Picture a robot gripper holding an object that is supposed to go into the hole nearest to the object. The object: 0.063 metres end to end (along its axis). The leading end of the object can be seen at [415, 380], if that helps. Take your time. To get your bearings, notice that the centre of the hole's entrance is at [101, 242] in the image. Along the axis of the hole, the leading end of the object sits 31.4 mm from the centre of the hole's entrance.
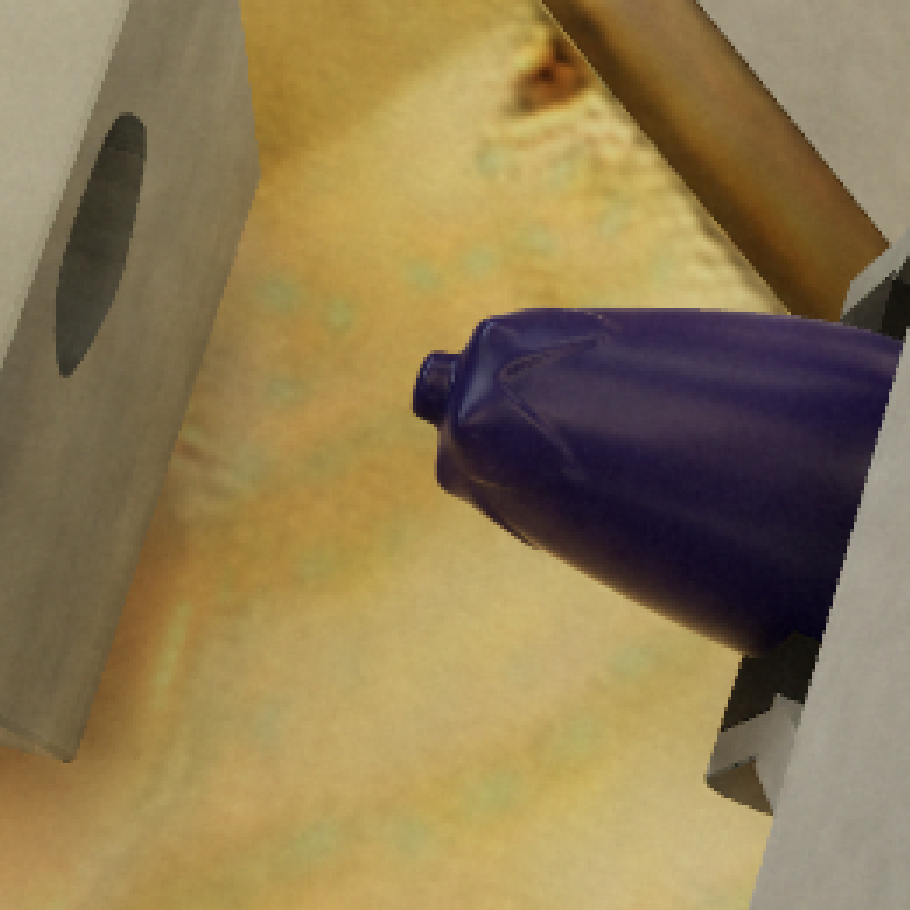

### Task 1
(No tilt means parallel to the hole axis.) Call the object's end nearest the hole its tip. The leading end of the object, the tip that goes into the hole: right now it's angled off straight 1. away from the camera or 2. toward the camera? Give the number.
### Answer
2

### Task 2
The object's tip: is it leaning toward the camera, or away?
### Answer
toward
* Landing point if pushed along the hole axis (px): [110, 300]
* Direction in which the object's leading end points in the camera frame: [-0.96, -0.27, -0.10]
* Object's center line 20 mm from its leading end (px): [604, 434]
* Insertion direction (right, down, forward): [-0.97, -0.26, -0.06]
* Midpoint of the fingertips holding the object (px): [836, 557]
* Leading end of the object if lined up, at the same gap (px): [424, 327]
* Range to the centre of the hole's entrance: 18.3 cm

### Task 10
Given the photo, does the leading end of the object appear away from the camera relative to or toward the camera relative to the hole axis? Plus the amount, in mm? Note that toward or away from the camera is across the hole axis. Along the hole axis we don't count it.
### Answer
10.7 mm away
